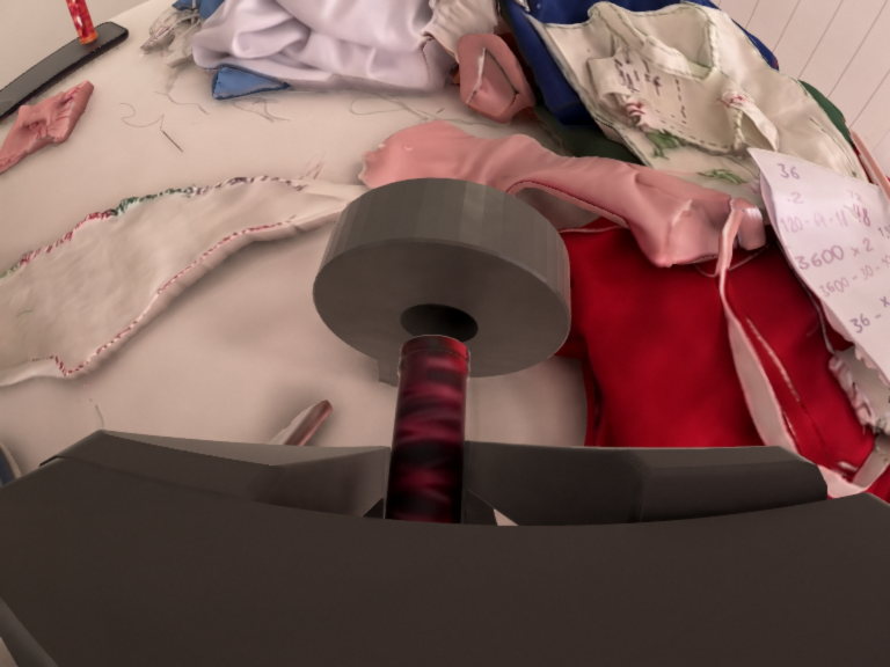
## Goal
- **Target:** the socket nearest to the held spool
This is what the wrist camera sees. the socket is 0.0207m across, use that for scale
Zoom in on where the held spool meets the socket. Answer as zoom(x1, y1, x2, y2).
zoom(260, 190, 610, 540)
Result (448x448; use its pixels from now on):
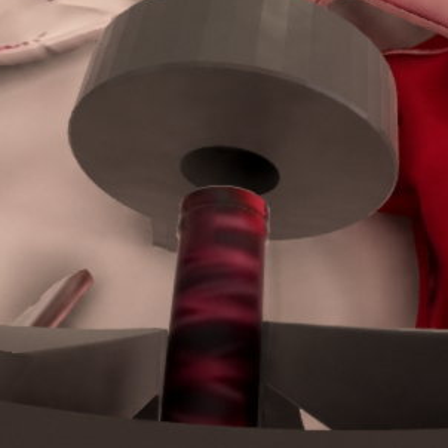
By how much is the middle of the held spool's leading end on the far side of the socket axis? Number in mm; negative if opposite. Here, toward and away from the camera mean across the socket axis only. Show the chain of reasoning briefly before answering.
Leading end at [225, 205], socket at [229, 173]
Gap along the axis ≈ 8.2 mm
Pushed straight in, it lands at [230, 169]
Its miss has a component of 3.9 px to the near side
Scale that way ≈ 2.42 px/mm
Offset = 3.9 / 2.42 = 1.6 mm
Answer: -1.6
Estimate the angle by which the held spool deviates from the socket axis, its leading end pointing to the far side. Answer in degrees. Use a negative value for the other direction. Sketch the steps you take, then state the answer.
Leading end at [225, 205]
30 mm back along its center line: [214, 355]
If it were straight, that would be at [202, 355]
The difference has a component of 1.5 px to the near side
At about 1.11 px/mm, that's 1.5 / 1.11 = 1.4 mm
Its rear end leans asin(1.4 / 30) = 3° that way, so its leading end points to the far side
Answer: 3
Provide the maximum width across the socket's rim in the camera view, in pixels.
101
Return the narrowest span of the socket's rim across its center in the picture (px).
49
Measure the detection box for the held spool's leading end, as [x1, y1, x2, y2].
[180, 182, 269, 225]
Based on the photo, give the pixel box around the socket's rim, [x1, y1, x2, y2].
[179, 146, 279, 197]
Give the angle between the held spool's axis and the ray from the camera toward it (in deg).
61
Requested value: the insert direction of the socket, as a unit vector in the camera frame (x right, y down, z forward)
[0.13, -0.87, 0.48]
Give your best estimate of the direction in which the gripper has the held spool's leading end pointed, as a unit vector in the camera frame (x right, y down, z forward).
[0.06, -0.86, 0.51]
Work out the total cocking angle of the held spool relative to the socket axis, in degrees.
5
